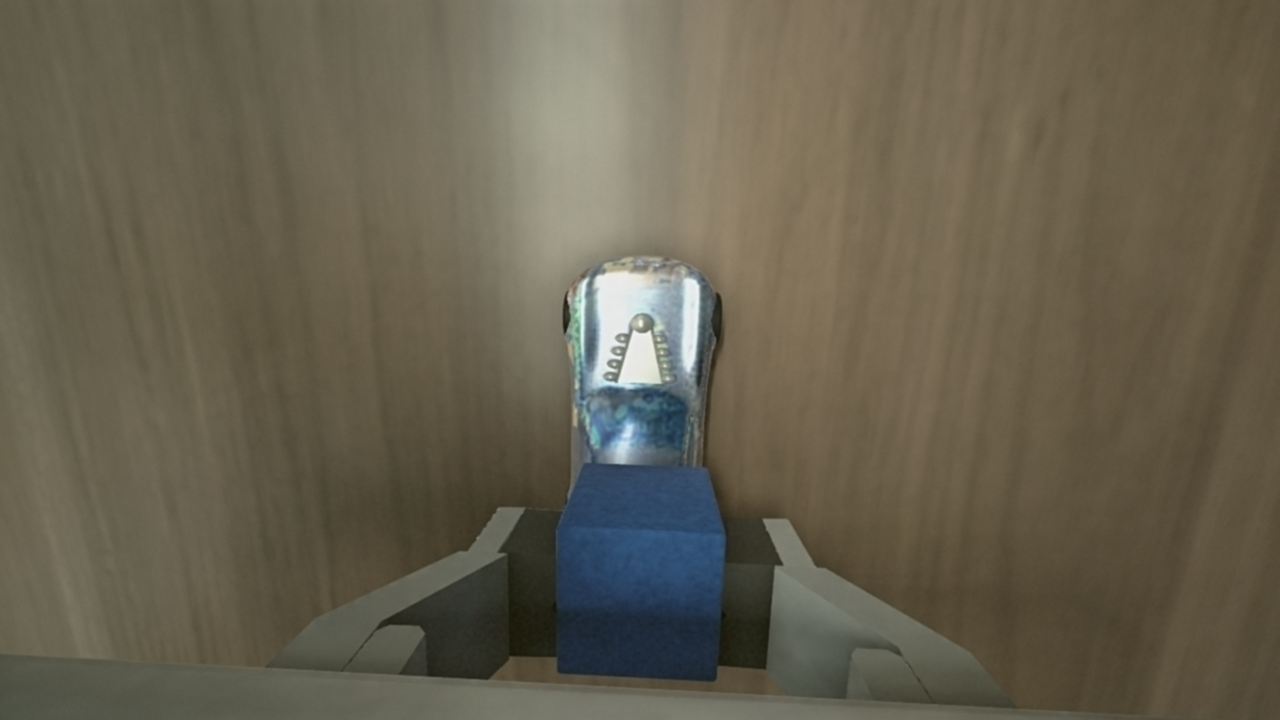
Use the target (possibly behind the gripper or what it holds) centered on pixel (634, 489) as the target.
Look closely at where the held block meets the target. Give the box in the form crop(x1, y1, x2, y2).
crop(480, 390, 790, 700)
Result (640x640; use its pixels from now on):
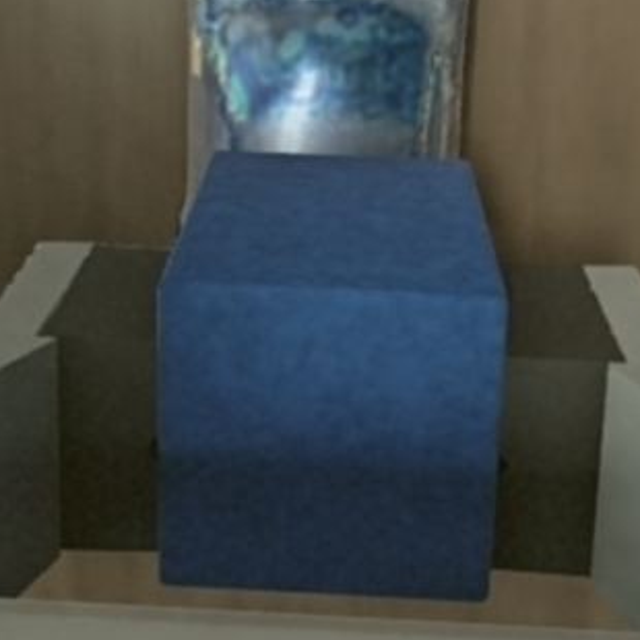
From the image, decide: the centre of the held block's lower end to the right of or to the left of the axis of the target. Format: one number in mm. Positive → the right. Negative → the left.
2.3
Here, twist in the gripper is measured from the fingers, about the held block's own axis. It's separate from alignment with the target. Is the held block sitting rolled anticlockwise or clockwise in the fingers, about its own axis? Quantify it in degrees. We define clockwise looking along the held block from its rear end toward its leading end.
0°
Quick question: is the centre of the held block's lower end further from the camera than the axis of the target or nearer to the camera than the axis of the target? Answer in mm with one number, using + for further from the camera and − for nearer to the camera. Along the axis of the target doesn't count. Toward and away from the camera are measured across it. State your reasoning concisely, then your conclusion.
Leading end at (336, 272), target at (319, 205)
Gap along the axis ≈ 1.8 mm
Pushed straight on, it lands at (336, 262)
Its miss has a component of 55.2 px further from the camera
Scale that way ≈ 9.17 px/mm
Offset = 55.2 / 9.17 = 6.0 mm
=> 6.0
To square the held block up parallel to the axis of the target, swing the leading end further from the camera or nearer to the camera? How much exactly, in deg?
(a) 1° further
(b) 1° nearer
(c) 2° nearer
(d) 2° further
c
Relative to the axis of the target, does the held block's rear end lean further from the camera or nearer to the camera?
nearer
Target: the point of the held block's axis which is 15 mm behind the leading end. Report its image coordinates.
(331, 366)
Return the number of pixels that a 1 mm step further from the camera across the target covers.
9.3
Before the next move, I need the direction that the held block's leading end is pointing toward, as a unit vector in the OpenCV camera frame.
[0.03, -0.17, 0.98]
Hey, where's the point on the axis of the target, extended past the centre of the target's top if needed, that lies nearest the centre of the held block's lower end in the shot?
(318, 214)
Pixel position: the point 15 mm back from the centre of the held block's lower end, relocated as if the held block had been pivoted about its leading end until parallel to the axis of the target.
(330, 371)
